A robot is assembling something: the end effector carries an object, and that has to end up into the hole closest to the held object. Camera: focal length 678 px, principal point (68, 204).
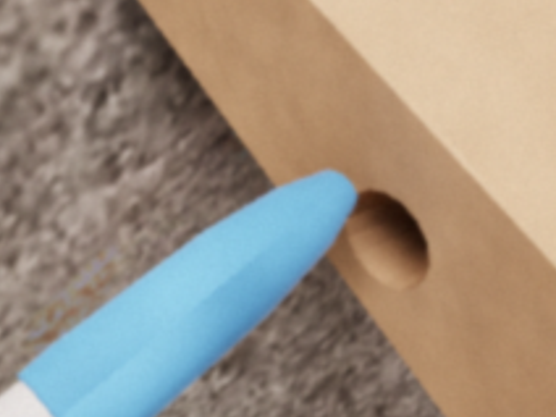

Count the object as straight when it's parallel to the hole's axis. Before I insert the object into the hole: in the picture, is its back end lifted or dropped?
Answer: Dropped

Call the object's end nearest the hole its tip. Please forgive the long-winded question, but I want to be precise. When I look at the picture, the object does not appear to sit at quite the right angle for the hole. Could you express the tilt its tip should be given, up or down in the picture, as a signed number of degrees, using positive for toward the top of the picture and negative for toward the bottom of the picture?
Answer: -14°

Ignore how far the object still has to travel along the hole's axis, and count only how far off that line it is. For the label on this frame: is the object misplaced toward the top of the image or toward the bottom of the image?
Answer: Top

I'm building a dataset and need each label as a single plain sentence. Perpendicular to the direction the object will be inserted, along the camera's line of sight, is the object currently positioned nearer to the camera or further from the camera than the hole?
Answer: It is positioned nearer to the camera.
